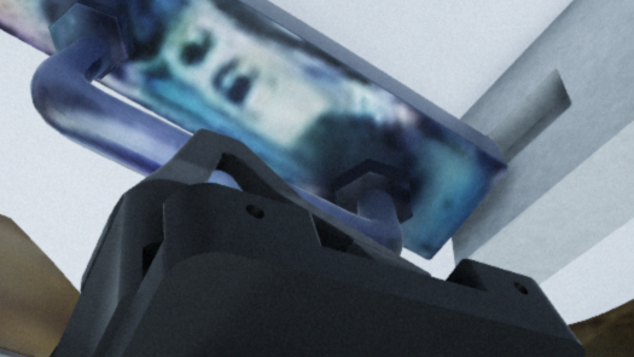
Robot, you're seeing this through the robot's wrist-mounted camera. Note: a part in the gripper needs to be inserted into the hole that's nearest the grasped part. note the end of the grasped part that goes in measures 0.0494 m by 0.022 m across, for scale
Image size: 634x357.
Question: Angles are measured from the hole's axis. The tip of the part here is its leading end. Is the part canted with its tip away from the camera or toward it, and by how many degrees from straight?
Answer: Tip toward the camera, 5°
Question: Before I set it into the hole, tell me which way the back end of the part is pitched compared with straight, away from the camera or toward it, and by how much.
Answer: Away from the camera by 5°
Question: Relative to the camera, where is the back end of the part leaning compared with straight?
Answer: Away from the camera
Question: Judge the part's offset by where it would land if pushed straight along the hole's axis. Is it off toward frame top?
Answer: No
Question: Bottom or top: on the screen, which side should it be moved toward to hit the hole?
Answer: top
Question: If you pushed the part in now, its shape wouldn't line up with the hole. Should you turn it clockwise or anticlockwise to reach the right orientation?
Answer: Turn it clockwise.
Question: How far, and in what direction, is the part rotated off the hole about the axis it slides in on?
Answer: 13 degrees counterclockwise
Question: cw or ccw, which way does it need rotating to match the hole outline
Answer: cw
